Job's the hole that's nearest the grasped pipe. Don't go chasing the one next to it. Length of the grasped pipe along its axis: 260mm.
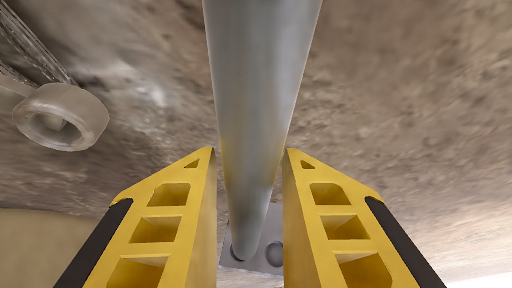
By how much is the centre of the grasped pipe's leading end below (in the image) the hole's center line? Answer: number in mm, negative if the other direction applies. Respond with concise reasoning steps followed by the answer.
Leading end at [244, 245], hole at [241, 247]
Gap along the axis ≈ 30.4 mm
Pushed straight in, it lands at [243, 252]
Its miss has a component of 5.1 px toward the bottom of the picture
Scale that way ≈ 0.97 px/mm
Offset = 5.1 / 0.97 = 5.3 mm
Answer: 5.3
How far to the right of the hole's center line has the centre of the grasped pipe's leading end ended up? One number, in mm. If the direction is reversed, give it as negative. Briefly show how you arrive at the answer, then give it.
Leading end at [244, 245], hole at [241, 247]
Gap along the axis ≈ 30.4 mm
Pushed straight in, it lands at [243, 252]
Its miss has a component of 2.3 px to the right
Scale that way ≈ 0.88 px/mm
Offset = 2.3 / 0.88 = 2.6 mm
Answer: 2.6
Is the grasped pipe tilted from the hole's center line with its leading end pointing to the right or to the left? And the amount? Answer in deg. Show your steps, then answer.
Leading end at [244, 245]
50 mm back along its center line: [245, 231]
If it were straight, that would be at [248, 229]
The difference has a component of 2.8 px to the left
At about 1.21 px/mm, that's 2.8 / 1.21 = 2.3 mm
Its rear end leans asin(2.3 / 50) = 3° that way, so its leading end points to the right
Answer: 3° right
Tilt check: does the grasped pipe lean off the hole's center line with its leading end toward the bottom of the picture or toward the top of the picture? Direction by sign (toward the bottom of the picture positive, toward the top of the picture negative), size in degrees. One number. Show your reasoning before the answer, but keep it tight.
Leading end at [244, 245]
50 mm back along its center line: [245, 231]
If it were straight, that would be at [248, 229]
The difference has a component of 2.2 px toward the bottom of the picture
At about 1.25 px/mm, that's 2.2 / 1.25 = 1.8 mm
Its rear end leans asin(1.8 / 50) = 2° that way, so its leading end points toward the top of the picture
Answer: -2
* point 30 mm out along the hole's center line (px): [242, 240]
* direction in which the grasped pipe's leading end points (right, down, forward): [-0.06, 0.62, 0.78]
